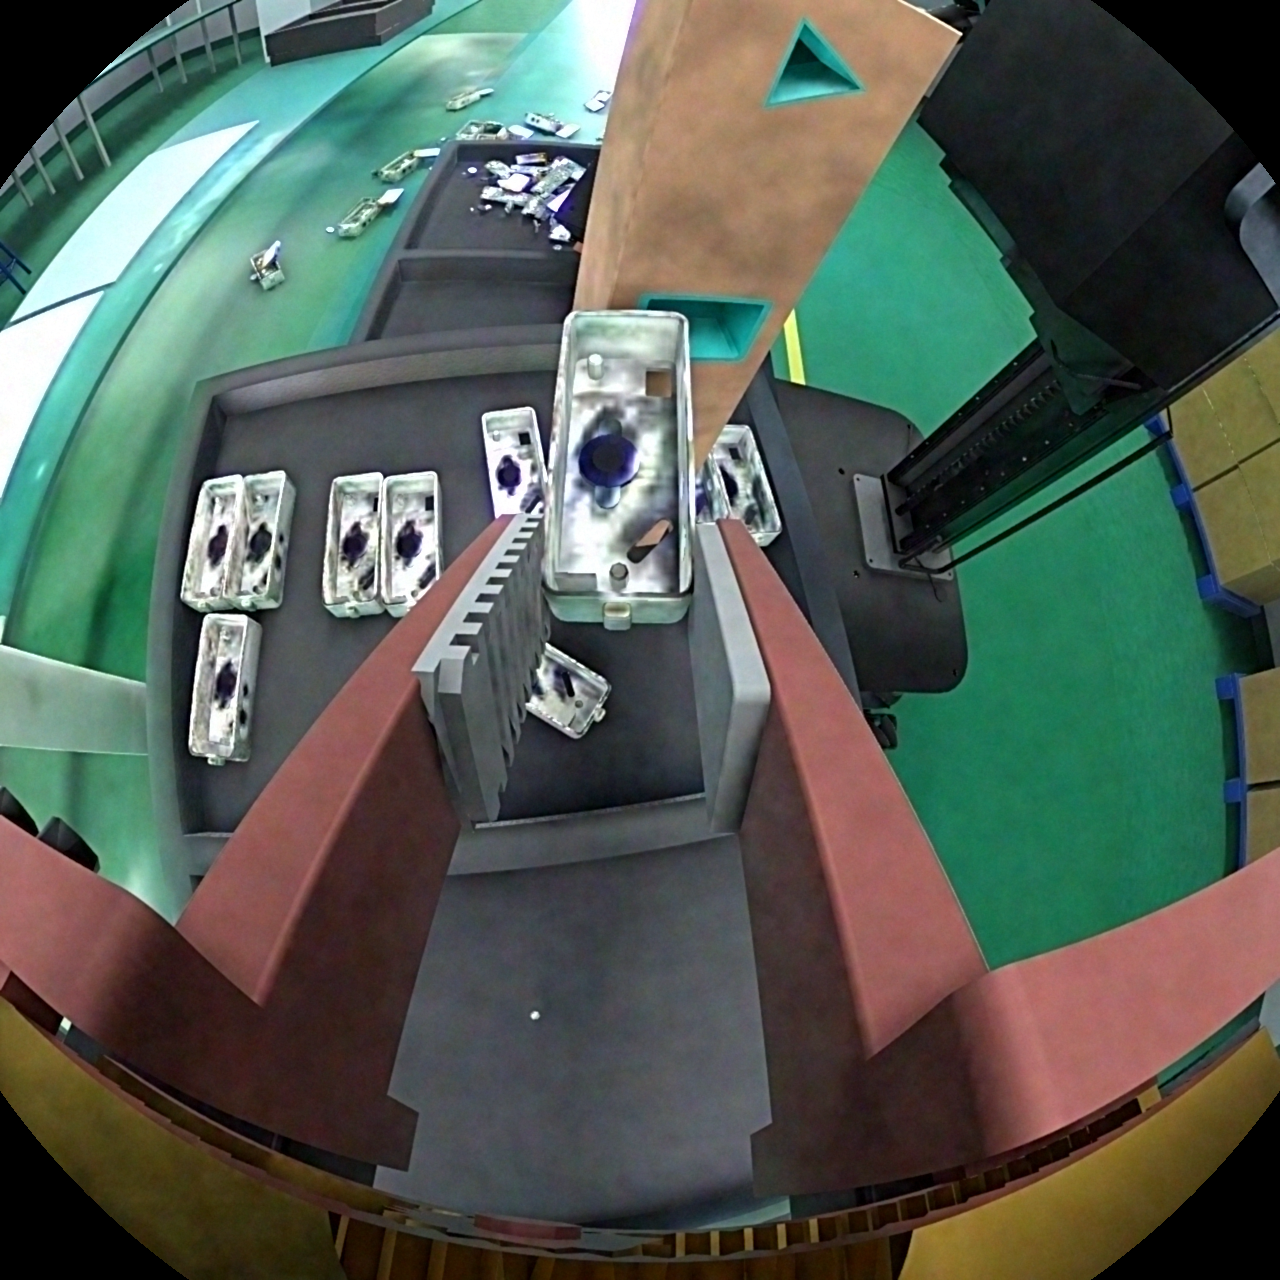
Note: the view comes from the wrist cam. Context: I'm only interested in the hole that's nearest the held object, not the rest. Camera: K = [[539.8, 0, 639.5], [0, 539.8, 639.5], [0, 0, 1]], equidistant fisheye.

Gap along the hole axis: 4.8 mm
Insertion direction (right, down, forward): [-0.23, -0.95, 0.20]
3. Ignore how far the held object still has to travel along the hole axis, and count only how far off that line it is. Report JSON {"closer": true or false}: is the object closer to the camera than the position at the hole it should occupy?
{"closer": true}
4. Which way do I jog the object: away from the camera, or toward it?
away
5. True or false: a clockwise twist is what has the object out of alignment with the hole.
False
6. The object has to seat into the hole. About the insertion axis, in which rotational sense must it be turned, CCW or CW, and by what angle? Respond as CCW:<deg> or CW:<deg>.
CW:10.3
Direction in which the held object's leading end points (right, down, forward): [0.01, -0.98, 0.21]
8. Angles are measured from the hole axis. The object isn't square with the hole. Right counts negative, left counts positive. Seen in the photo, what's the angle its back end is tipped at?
13.5°
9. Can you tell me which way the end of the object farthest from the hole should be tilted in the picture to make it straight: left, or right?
Right
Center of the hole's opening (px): (697, 330)
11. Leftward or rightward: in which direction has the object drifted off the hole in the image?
Leftward
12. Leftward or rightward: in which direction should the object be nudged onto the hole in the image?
Rightward
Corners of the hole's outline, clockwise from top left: (649, 299), (765, 305), (737, 358), (632, 358)
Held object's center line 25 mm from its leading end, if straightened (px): (658, 428)
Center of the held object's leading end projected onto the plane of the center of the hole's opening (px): (621, 315)
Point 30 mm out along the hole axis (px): (740, 438)
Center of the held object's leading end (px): (626, 331)
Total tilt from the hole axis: 14.0°
